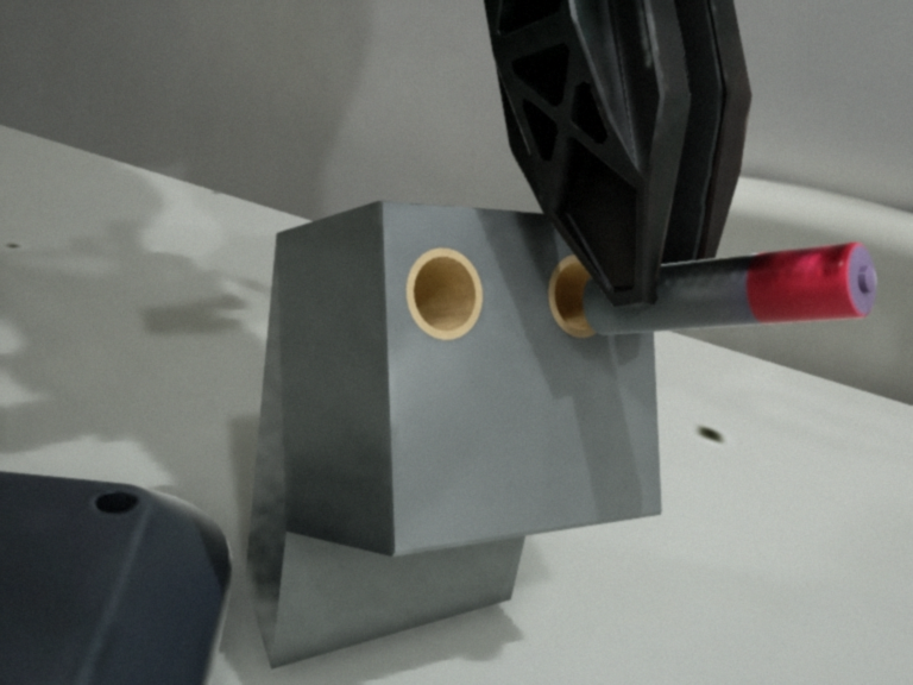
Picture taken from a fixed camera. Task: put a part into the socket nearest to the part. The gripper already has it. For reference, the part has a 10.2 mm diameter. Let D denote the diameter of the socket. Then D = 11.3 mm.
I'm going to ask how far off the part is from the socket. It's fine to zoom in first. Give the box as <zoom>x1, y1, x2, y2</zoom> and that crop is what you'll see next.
<zoom>440, 100, 820, 480</zoom>
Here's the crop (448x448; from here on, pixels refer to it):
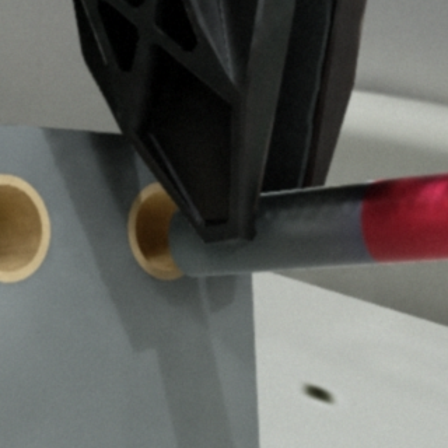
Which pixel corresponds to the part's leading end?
(186, 239)
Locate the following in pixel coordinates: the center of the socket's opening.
(165, 230)
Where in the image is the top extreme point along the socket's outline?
(161, 190)
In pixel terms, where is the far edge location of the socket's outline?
(195, 227)
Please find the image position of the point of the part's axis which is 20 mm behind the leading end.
(315, 228)
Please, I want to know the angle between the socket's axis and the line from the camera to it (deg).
42°
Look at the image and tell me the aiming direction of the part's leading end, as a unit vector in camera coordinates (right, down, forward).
[-0.73, 0.05, 0.69]
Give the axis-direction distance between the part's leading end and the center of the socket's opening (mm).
4.3 mm
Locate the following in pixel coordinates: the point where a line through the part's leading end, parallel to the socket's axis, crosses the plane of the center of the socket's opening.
(165, 242)
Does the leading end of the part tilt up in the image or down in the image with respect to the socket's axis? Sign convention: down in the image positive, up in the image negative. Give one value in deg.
-1
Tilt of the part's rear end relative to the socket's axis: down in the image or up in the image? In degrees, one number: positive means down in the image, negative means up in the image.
+1
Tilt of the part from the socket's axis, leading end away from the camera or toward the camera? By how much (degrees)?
toward, 12°
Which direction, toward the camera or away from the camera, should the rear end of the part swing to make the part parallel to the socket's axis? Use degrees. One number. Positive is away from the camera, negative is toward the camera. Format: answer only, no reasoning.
-12
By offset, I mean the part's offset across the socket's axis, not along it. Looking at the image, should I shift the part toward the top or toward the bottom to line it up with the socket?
Shift it toward the top of the image.
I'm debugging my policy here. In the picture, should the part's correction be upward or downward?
Upward
